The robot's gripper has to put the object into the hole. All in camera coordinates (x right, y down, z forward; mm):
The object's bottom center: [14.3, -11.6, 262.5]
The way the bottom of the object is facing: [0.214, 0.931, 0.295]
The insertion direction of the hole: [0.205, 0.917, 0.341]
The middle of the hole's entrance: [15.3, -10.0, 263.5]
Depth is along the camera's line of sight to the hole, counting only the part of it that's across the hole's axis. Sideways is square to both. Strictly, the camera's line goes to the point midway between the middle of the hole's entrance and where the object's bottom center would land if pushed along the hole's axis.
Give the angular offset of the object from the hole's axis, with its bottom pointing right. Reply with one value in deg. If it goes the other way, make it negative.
0

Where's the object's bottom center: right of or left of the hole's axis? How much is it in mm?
left, 1 mm

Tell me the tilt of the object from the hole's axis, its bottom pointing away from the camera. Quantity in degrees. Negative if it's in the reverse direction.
-3
